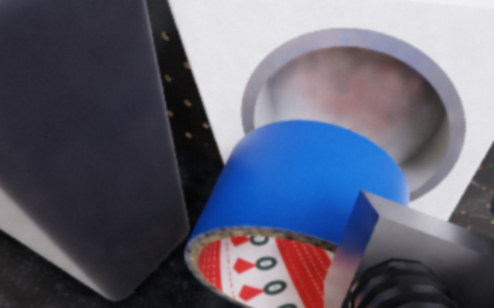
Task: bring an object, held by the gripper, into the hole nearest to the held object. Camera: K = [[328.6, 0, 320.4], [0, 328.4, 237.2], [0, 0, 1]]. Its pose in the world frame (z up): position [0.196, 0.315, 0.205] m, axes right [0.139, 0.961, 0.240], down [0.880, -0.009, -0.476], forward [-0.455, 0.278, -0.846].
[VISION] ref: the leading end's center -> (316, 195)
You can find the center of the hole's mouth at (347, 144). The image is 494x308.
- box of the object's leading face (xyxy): [228, 119, 408, 244]
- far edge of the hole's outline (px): (332, 201)
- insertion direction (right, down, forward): [0.19, -0.83, 0.52]
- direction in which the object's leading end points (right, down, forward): [0.19, -0.83, 0.53]
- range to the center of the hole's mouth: 15.2 cm
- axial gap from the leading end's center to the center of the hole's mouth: 1.73 cm
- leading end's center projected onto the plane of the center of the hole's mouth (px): (323, 168)
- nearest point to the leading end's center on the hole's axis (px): (341, 172)

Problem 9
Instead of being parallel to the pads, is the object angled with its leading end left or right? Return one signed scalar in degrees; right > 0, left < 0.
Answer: -3

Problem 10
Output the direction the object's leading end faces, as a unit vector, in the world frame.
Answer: [-0.94, 0.34, -0.01]

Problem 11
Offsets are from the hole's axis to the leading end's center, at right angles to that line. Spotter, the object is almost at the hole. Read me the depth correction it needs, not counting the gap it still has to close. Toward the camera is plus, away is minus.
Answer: +18.6 mm

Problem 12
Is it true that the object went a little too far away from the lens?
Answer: Yes

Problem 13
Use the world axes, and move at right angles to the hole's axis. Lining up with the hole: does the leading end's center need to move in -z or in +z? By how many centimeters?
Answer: 1.94 cm +z

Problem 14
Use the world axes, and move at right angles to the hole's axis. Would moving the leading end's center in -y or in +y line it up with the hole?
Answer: +y

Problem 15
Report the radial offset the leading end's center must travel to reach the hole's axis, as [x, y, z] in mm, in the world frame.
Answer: [2.1, 5.9, 19.4]

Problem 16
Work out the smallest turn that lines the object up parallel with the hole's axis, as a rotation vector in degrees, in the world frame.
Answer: [0, 0, 0]
